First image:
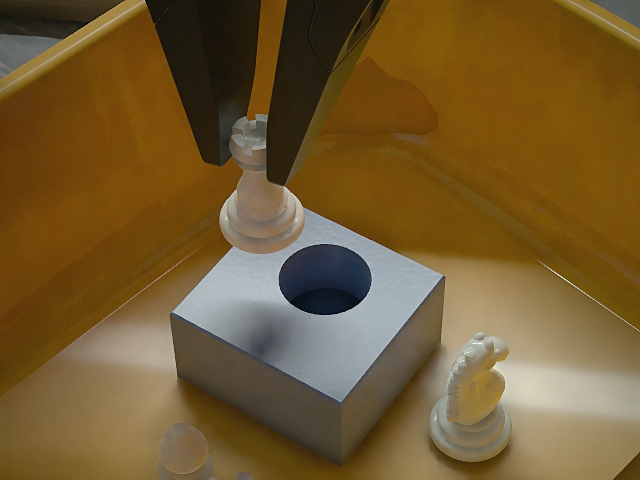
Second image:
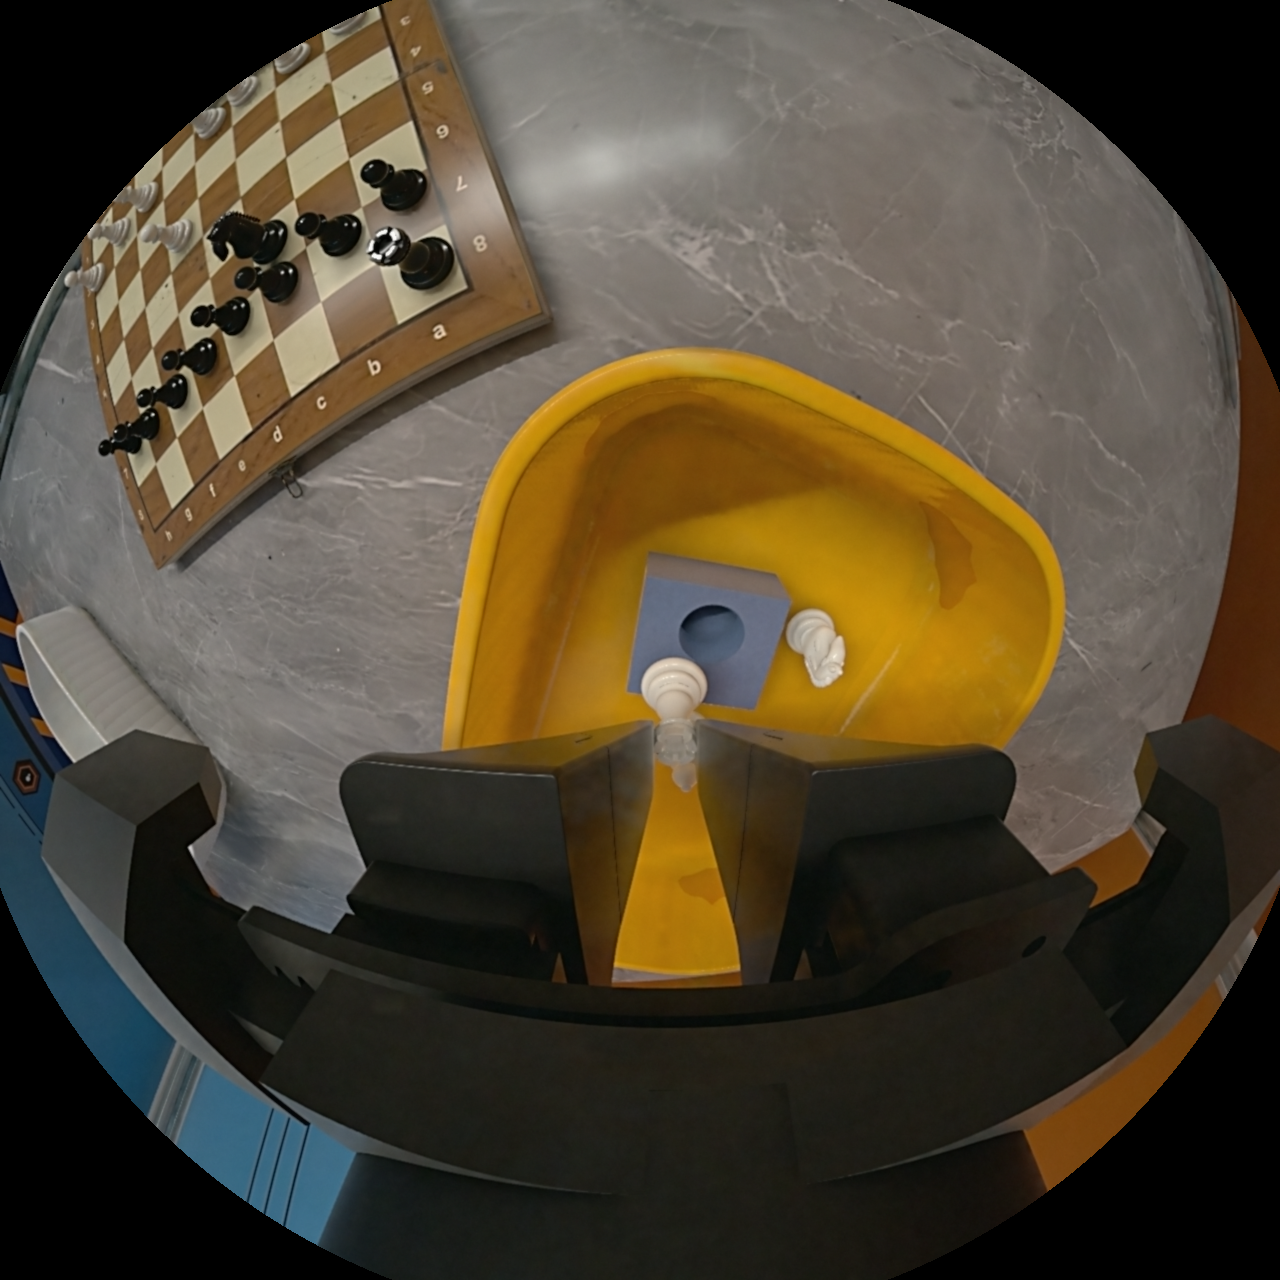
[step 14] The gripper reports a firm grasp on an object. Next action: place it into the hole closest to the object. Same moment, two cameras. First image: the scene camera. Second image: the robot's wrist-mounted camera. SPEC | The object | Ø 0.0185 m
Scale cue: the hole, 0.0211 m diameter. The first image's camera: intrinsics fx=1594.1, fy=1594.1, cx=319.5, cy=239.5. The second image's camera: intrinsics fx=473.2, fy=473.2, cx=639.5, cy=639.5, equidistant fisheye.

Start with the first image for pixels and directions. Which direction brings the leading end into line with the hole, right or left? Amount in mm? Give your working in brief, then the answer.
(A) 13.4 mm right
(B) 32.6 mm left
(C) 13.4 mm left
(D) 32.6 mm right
Leading end at x=262, y=224, hole at x=325, y=278
Gap along the axis ≈ 18.8 mm
Pushed straight in, it lands at x=265, y=280
Its miss has a component of 59.4 px left
Scale that way ≈ 4.42 px/mm
Offset = 59.4 / 4.42 = 13.4 mm
Final answer: A
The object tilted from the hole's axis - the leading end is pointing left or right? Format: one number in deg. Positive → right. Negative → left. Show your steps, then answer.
Leading end at x=262, y=224
20 mm back along its center line: x=258, y=159
If it were straight, that would be at x=258, y=159
The difference has a component of 0.7 px left
At about 4.81 px/mm, that's 0.7 / 4.81 = 0.1 mm
Its back end leans asin(0.1 / 20) = 0° that way
Final answer: 0
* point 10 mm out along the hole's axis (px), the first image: x=324, y=249
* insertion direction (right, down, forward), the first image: [0.01, 0.66, 0.75]
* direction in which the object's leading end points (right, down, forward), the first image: [0.02, 0.66, 0.75]
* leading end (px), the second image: x=674, y=683
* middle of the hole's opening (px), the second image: x=711, y=634
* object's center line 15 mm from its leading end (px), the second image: x=674, y=716
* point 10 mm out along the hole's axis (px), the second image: x=714, y=651
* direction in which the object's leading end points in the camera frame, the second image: [0.05, -0.49, 0.87]
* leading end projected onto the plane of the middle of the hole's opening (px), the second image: x=673, y=650
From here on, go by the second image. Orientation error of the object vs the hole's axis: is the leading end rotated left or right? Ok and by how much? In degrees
0°
